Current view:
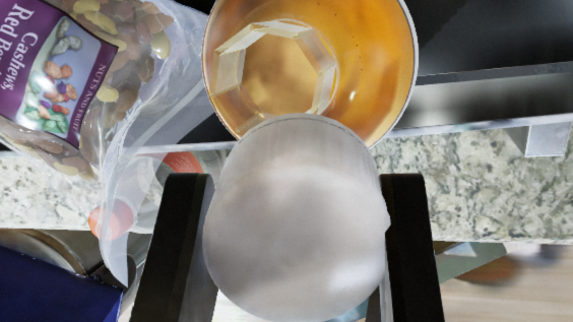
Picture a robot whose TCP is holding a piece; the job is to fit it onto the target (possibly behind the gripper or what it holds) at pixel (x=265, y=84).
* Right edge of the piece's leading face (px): [379, 186]
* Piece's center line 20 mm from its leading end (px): [294, 237]
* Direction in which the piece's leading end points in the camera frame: [0.02, -0.37, 0.93]
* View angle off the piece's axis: 24.2°
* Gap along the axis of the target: 13 mm
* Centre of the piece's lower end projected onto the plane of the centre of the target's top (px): [311, 169]
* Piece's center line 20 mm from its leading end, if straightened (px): [276, 224]
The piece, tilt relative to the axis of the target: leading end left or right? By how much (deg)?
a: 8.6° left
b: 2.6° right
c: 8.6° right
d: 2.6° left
a
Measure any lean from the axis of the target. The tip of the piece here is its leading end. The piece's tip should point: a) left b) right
b
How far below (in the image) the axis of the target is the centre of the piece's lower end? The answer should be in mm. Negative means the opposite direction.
+18
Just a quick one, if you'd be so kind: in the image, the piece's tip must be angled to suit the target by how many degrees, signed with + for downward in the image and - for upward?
+6.4°
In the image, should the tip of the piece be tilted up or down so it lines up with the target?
down
